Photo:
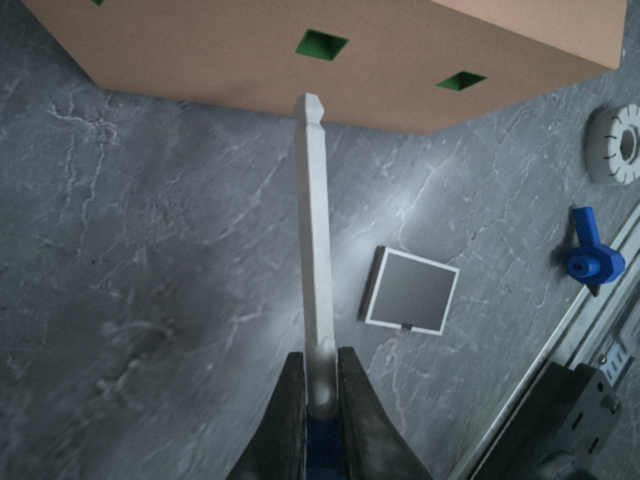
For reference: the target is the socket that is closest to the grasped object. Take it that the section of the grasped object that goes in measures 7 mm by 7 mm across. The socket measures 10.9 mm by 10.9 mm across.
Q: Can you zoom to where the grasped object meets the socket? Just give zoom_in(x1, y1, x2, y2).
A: zoom_in(170, 0, 400, 230)
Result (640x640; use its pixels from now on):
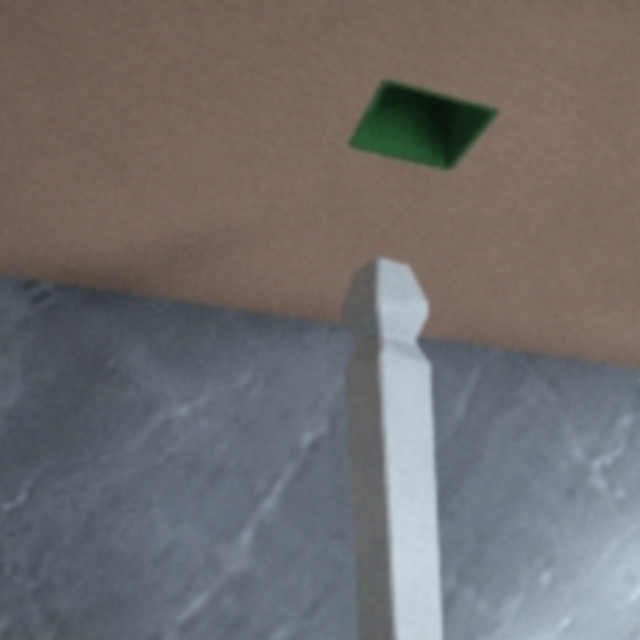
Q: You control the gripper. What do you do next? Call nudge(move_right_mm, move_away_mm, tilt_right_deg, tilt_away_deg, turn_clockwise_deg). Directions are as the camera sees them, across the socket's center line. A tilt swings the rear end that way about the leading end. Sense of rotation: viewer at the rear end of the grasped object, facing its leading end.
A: nudge(3.8, -4.8, -4, 0, -18)
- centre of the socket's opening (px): (420, 129)
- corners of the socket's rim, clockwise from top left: (387, 83), (493, 112), (448, 167), (353, 144)
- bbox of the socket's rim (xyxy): [353, 83, 493, 167]
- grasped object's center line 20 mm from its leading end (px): (391, 455)
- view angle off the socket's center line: 61 degrees
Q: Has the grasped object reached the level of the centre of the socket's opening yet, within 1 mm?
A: no
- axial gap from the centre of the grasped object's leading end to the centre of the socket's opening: 11.5 mm
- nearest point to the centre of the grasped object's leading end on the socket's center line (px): (418, 249)
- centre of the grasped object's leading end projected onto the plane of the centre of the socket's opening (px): (383, 153)
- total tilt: 4 degrees
